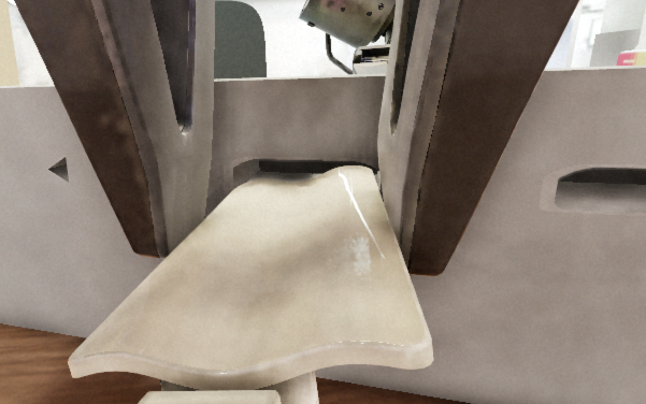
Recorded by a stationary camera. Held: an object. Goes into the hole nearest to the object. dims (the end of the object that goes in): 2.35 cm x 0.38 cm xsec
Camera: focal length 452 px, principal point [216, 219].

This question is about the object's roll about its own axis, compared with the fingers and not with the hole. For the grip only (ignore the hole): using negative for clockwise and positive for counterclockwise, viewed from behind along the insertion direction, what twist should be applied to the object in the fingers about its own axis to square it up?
-10°
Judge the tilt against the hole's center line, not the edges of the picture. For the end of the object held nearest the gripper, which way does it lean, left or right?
right
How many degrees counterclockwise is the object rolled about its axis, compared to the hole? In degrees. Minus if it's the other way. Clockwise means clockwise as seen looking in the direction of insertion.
+10
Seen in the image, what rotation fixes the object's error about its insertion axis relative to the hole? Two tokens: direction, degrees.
clockwise 10
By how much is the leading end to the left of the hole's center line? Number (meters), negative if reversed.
0.0000
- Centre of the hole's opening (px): [303, 178]
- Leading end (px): [301, 181]
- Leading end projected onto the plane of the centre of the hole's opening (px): [303, 178]
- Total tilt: 4°
